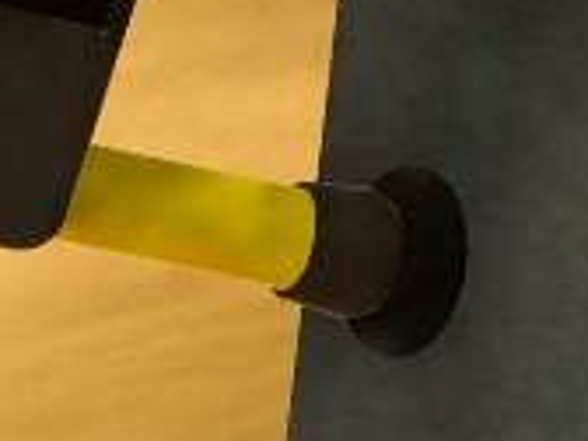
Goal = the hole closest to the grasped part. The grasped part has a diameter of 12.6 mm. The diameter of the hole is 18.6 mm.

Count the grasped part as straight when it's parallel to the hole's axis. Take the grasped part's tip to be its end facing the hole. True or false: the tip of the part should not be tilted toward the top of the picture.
False
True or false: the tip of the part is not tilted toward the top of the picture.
True
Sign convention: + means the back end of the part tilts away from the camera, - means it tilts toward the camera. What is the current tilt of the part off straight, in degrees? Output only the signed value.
+14
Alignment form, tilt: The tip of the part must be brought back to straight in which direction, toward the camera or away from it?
The tip must be brought back 14° away from the camera.
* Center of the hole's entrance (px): (401, 261)
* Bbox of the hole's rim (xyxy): [338, 164, 468, 359]
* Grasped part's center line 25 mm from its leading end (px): (135, 205)
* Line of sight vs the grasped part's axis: 64°
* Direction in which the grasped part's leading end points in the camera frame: [0.87, 0.17, 0.47]
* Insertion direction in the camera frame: [0.74, 0.10, 0.66]
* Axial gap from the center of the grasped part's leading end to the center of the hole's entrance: 3 mm
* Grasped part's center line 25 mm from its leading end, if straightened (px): (164, 224)
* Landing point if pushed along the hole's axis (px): (398, 260)
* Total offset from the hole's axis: 0 mm
